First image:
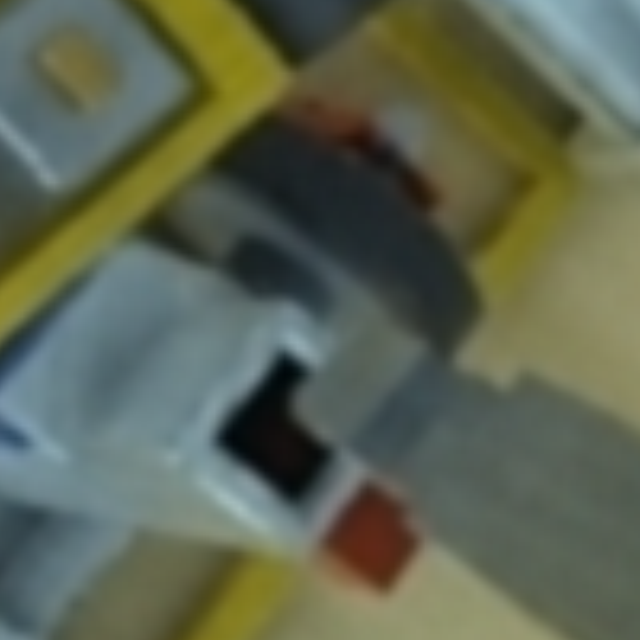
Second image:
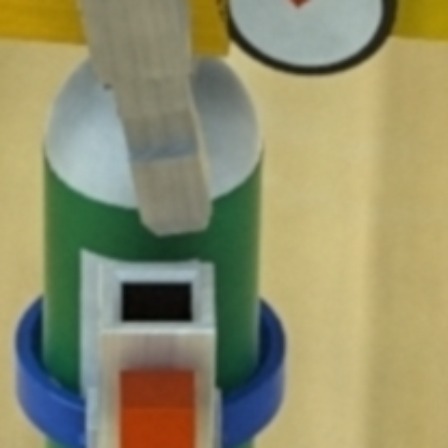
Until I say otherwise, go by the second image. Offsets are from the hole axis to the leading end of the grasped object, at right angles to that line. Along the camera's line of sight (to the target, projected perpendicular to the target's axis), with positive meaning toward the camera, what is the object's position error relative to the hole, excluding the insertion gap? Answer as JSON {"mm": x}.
{"mm": -2}
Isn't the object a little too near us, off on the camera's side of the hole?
No
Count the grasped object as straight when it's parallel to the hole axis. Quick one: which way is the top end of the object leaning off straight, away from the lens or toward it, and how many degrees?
Toward the lens, 9°
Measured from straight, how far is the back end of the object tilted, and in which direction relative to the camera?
9°, toward the camera
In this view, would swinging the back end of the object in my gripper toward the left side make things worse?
Yes
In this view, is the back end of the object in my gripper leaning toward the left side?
Yes
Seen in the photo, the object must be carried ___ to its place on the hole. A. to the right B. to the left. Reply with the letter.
B
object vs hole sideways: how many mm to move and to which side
3 mm, left
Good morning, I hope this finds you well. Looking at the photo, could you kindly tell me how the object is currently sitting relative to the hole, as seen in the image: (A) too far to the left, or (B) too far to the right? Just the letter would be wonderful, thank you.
B
